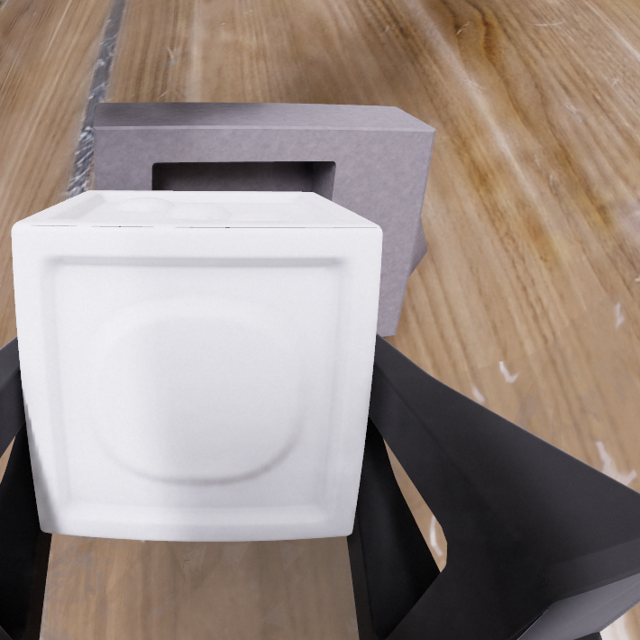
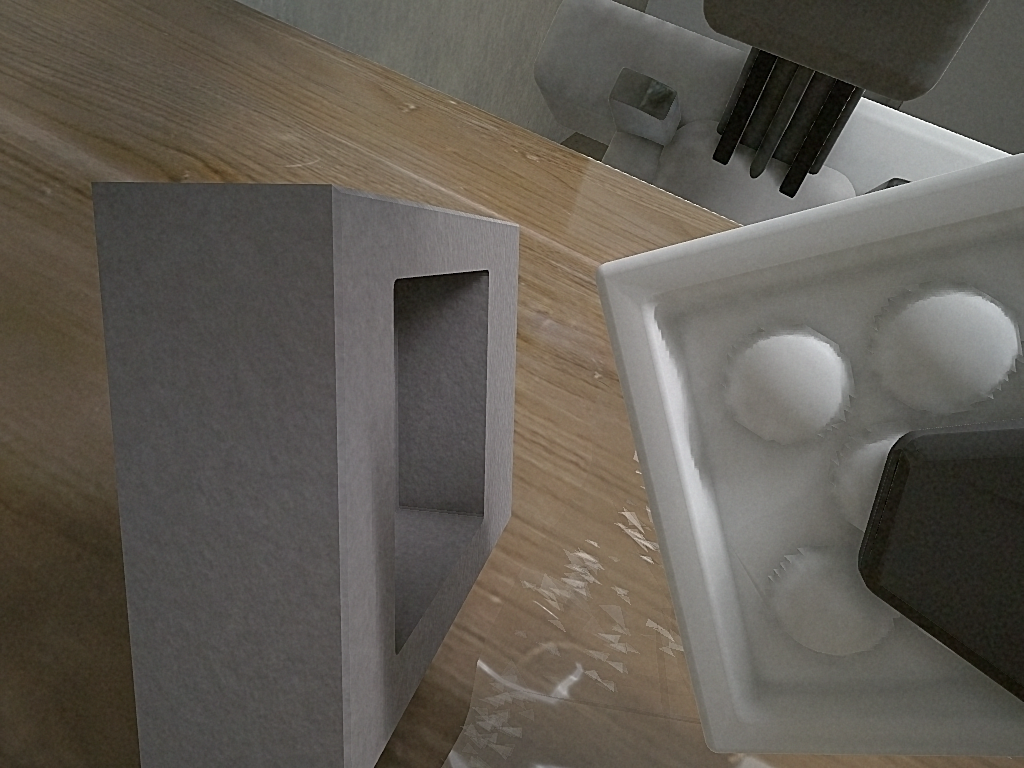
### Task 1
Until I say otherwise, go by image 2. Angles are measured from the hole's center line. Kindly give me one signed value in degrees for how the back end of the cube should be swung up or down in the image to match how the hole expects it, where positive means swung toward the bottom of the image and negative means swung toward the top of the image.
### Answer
+13°
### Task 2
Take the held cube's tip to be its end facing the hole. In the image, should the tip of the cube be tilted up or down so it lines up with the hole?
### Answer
up
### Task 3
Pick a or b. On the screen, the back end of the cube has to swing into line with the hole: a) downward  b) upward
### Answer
a
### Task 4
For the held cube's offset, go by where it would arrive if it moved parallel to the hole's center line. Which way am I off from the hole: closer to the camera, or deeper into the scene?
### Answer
Closer to the camera.
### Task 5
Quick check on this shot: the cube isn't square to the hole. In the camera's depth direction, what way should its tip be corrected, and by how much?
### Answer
Toward the camera, 13°
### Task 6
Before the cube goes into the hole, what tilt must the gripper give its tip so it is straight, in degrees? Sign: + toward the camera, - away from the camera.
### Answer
+13°
